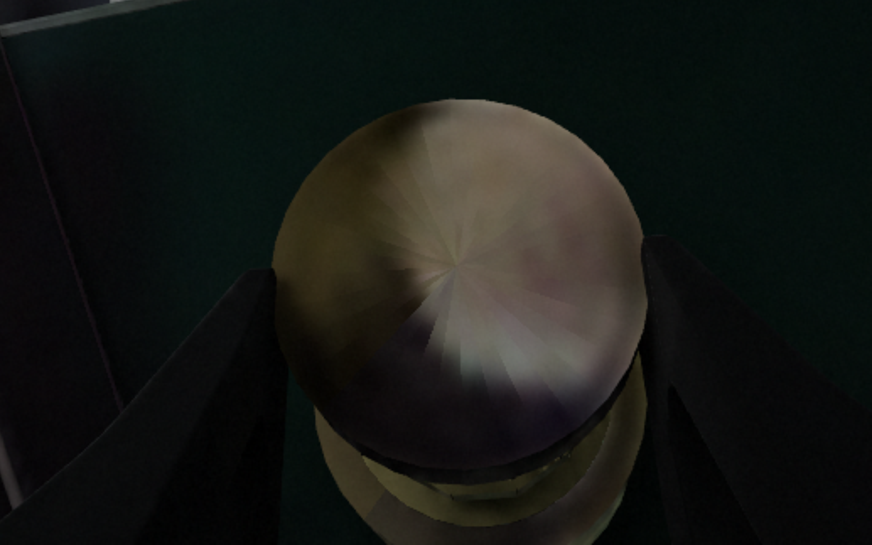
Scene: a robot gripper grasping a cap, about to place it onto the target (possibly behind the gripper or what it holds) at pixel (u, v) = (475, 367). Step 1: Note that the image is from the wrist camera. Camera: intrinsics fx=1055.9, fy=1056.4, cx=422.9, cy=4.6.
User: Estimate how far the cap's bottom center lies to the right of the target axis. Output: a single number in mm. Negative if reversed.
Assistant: 1
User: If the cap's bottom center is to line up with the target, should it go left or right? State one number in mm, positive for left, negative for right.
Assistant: 1
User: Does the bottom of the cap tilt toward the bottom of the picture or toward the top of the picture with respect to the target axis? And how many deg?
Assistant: 0°
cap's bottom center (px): (462, 292)
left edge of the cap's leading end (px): (286, 297)
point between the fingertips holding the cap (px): (458, 296)
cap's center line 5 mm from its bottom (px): (458, 276)
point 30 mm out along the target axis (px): (460, 300)
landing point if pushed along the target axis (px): (481, 382)
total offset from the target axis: 2 mm
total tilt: 0°
